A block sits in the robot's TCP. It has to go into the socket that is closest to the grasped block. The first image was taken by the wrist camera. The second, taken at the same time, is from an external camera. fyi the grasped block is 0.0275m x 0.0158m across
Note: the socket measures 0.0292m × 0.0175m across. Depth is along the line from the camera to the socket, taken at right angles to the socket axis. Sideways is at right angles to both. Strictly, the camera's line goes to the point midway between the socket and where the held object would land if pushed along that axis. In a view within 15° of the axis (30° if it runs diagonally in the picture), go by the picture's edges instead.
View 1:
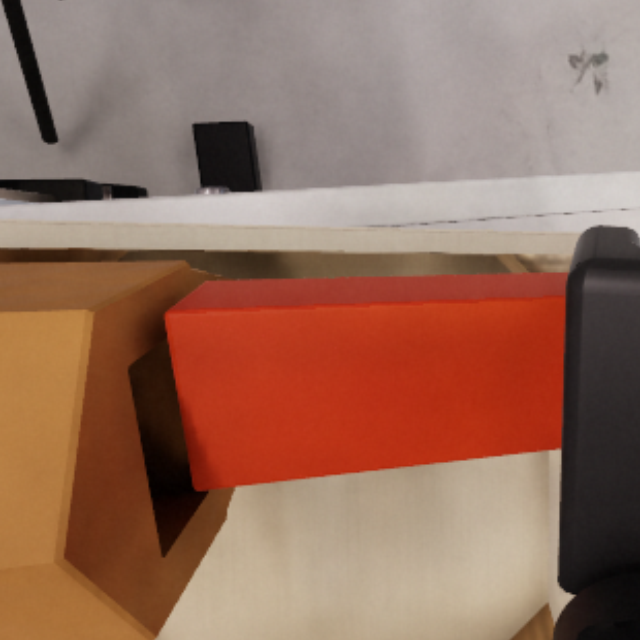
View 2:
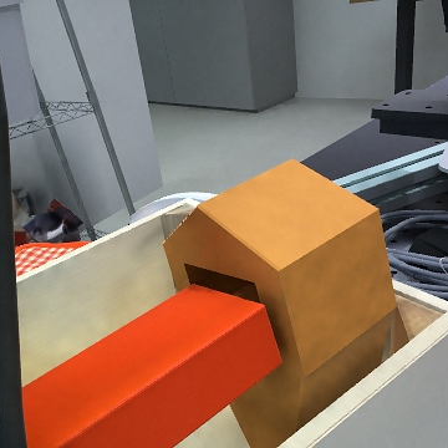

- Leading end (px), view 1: (198, 382)
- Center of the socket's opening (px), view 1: (174, 436)
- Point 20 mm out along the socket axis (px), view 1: (323, 424)
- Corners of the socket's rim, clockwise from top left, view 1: (127, 366), (184, 324), (210, 490), (162, 560)
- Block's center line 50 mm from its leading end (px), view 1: (535, 359)
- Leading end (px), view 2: (235, 319)
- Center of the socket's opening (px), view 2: (224, 301)
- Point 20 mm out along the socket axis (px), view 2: (164, 338)
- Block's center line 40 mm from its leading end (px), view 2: (99, 411)
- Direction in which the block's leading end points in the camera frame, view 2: [0.81, -0.41, 0.41]
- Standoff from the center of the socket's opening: 3.6 mm
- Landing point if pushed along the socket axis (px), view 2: (245, 313)
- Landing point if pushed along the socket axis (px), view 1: (170, 384)
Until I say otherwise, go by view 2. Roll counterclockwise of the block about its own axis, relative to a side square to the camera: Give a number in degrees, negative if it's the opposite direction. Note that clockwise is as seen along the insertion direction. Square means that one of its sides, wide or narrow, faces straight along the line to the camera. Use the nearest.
-33
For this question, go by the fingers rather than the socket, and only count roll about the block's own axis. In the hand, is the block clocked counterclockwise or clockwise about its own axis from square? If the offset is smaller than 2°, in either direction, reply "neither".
Clockwise
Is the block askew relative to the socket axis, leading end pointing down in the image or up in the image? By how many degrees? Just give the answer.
Up, 1°
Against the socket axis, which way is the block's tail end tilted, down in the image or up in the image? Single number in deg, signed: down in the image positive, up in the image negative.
1
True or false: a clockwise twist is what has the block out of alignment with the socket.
False
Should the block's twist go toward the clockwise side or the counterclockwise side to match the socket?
clockwise
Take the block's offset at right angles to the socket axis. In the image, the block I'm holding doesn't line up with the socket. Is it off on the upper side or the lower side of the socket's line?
lower
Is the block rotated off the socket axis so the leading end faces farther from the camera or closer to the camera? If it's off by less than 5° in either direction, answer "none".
none
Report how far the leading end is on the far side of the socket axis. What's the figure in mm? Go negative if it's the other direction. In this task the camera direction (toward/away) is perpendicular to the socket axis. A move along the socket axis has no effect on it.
-5.8
